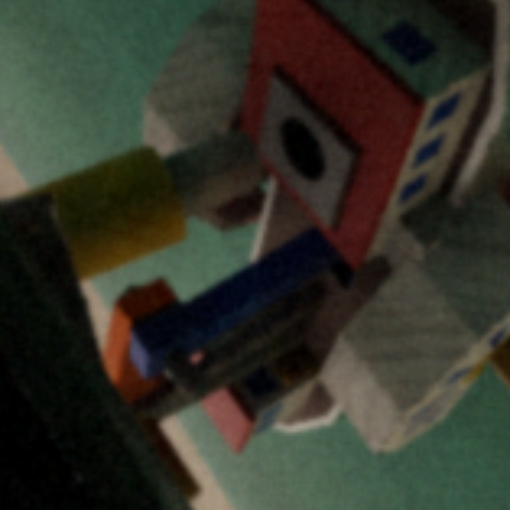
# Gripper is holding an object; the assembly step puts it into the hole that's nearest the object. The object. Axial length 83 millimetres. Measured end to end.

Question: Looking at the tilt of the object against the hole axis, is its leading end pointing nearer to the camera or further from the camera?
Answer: Nearer

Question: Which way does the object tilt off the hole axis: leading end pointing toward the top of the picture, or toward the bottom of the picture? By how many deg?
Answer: 5.9° down

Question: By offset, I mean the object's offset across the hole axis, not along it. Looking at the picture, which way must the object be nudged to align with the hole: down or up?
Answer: Down

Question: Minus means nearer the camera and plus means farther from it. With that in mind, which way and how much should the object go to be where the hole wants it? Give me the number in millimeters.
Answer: -10 mm

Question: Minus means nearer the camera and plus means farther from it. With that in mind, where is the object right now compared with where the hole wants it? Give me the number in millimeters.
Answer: +10 mm

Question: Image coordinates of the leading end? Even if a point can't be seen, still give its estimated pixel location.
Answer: (251, 156)

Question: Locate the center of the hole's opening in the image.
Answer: (302, 149)

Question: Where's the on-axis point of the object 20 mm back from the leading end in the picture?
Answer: (169, 190)

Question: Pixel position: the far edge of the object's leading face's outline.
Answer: (243, 161)

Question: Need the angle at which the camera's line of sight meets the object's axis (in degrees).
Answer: 71.4

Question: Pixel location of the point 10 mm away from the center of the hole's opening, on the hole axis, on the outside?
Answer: (265, 170)

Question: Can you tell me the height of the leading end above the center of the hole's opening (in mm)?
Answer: 7

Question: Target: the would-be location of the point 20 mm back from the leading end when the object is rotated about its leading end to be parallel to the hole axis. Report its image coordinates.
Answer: (176, 197)

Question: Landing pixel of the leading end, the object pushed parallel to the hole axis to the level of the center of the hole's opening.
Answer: (274, 143)

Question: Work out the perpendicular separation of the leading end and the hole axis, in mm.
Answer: 11
